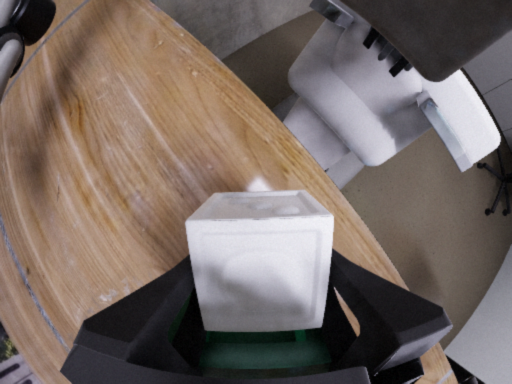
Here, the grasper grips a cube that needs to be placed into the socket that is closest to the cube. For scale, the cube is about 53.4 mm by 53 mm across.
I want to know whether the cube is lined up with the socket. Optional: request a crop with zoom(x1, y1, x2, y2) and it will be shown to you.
zoom(120, 84, 420, 384)
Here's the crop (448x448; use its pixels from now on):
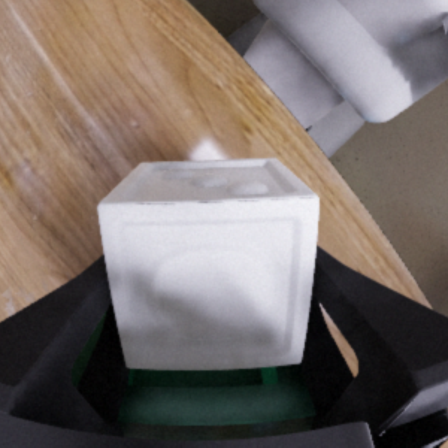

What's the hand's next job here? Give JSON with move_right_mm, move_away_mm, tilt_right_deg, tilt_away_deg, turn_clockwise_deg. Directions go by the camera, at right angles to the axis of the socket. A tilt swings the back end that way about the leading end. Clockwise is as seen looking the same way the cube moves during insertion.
{"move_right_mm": -7.6, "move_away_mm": 0.7, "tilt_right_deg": -1, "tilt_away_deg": -8, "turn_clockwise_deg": 0}

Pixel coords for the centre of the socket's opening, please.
(192, 326)

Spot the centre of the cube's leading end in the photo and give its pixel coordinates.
(213, 319)

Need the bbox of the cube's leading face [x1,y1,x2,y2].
[125, 278, 302, 369]

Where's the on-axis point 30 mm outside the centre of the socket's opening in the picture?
(187, 262)

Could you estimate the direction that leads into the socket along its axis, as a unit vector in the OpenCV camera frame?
[0.04, 0.95, 0.32]

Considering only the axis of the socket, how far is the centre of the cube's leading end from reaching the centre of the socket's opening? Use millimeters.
3.8 mm

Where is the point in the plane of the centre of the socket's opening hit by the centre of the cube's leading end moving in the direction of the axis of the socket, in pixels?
(213, 326)
